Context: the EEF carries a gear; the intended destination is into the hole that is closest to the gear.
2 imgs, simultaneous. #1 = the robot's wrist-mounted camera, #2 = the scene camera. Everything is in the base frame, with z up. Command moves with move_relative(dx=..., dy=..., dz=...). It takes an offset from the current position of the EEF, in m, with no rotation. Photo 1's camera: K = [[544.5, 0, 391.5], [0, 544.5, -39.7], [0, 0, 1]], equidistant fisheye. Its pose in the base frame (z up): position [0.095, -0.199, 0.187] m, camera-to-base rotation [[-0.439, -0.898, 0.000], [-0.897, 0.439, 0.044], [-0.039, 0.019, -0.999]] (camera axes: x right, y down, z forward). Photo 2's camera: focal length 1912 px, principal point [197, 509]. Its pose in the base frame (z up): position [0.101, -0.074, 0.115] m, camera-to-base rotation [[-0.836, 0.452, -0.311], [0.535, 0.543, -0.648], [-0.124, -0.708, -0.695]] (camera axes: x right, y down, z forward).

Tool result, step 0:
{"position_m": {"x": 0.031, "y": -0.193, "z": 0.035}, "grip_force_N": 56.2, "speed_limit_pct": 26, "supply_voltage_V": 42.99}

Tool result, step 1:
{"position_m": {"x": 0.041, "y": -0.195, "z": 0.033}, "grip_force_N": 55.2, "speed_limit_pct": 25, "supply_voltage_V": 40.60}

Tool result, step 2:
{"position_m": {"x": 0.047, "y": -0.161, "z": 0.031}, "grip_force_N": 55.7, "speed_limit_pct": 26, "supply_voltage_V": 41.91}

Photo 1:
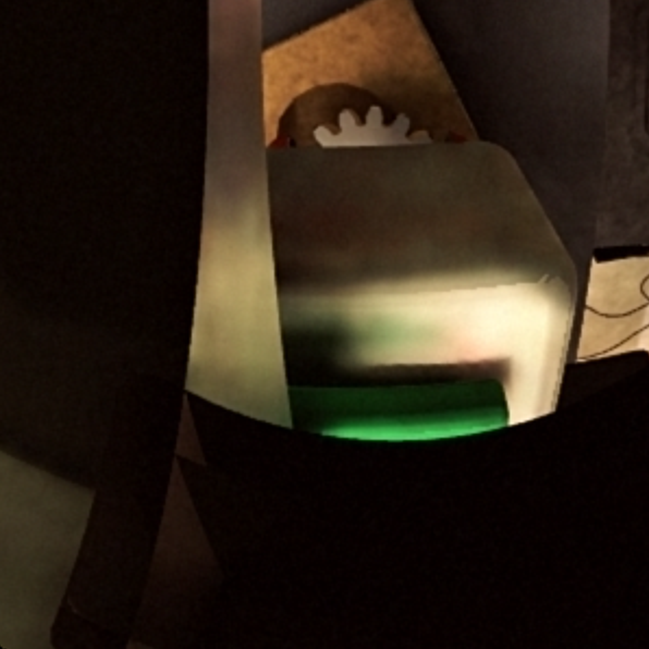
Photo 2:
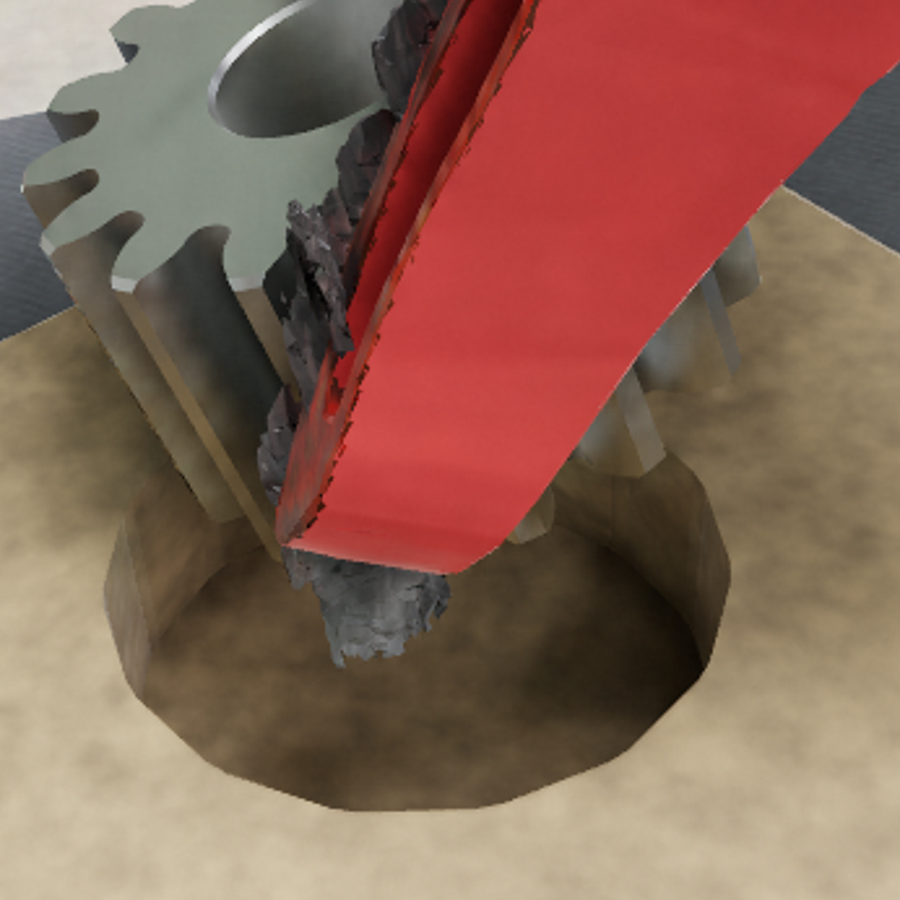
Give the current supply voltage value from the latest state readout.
41.91 V
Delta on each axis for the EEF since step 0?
{"x": 0.016, "y": 0.032, "z": -0.004}
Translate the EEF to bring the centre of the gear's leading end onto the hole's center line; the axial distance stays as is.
move_relative(dx=0.010, dy=0.008, dz=0.000)
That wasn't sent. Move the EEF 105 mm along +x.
move_relative(dx=0.105, dy=0.000, dz=0.000)
